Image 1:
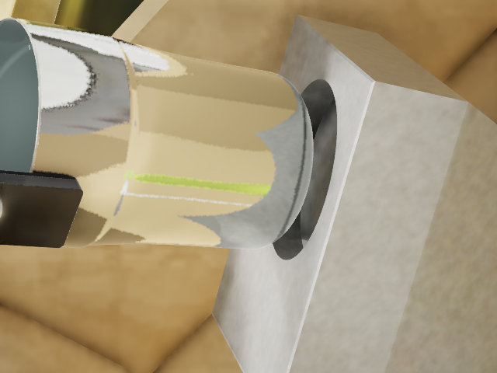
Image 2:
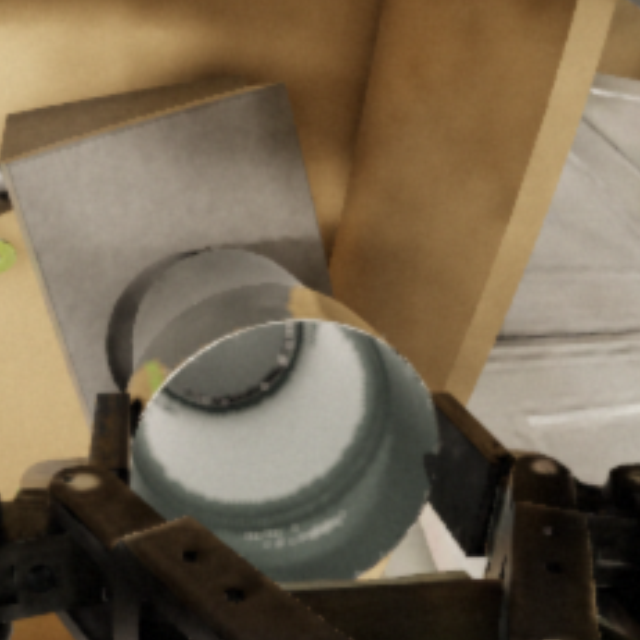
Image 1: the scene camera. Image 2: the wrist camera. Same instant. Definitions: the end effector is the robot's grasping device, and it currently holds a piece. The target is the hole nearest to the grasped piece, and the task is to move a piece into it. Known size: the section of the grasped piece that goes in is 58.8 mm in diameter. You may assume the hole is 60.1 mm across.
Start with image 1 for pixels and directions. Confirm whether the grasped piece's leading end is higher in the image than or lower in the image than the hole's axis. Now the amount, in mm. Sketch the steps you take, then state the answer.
Leading end at (276, 162), hole at (301, 169)
Gap along the axis ≈ 6.6 mm
Pushed straight in, it lands at (294, 166)
Its miss has a component of 1.2 px up in the image
Scale that way ≈ 3.04 px/mm
Offset = 1.2 / 3.04 = 0.4 mm
Final answer: Higher, 0.4 mm
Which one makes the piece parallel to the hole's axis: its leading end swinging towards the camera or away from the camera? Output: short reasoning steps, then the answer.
If it were straight, the piece would be seen about 73° from end-on
It's seen about 60° from end-on
Its back end leans 73 - 60 = 13° towards the camera, so its leading end points away from the camera
Final answer: Towards
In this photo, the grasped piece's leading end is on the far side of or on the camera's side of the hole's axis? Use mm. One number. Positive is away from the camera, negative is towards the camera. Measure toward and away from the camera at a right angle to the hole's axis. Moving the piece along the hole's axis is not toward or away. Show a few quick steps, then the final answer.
Image 1: leading end at (276, 162), hole at (301, 169)
Image 2: leading end at (221, 332), hole at (193, 339)
Let g be the gap along the axis, d the offset away from image 1's camera, and s the offset downward in image 1
s ≈ -0.4 mm
In image 1 it looks 8.7 mm out along the axis: 0.95 g + 0.31 d = 8.7
In image 2 it looks -7.4 mm across the axis (down is positive): -0.94 d - 0.34 s = -7.4
Solving: g = 6.5 mm, d = 8.0 mm
Final answer: 8.0
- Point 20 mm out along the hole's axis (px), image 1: (244, 157)
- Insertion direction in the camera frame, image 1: [0.94, 0.19, 0.28]
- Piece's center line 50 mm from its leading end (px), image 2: (248, 389)
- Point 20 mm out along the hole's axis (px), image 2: (215, 356)
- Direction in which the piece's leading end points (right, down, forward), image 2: [-0.08, -0.30, 0.95]
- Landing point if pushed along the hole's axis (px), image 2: (214, 327)
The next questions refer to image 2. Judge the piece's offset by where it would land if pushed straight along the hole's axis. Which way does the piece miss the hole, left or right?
right
